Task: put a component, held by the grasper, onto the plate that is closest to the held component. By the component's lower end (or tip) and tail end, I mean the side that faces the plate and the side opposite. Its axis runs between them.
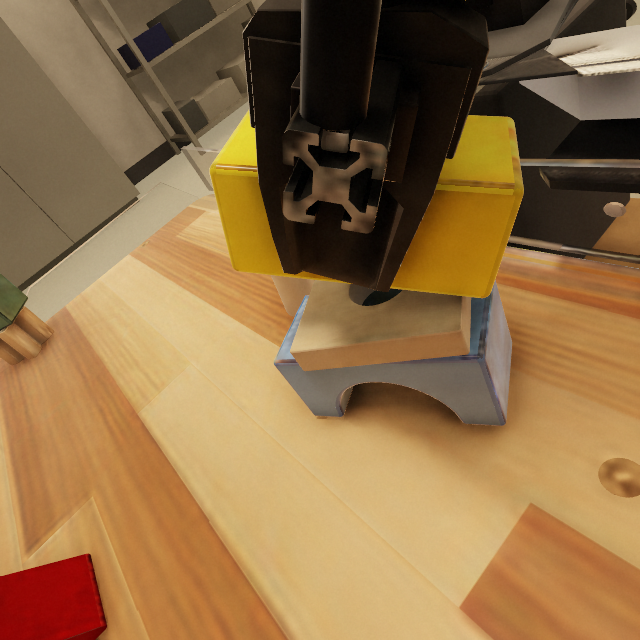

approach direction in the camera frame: [0.43, 0.68, 0.60]
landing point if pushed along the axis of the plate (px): [380, 283]
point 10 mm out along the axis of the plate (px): [365, 254]
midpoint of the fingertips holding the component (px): [352, 221]
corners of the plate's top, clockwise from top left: [323, 250], [466, 215], [463, 330], [286, 353]
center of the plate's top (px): [379, 282]
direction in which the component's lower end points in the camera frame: [0.05, 0.65, 0.76]
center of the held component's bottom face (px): [362, 248]
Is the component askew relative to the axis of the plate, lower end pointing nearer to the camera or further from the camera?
further
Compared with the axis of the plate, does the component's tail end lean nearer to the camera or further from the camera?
nearer
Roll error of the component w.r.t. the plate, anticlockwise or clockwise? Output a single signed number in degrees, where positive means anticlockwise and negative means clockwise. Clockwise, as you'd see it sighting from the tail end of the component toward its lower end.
1
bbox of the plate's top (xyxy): [286, 215, 466, 353]
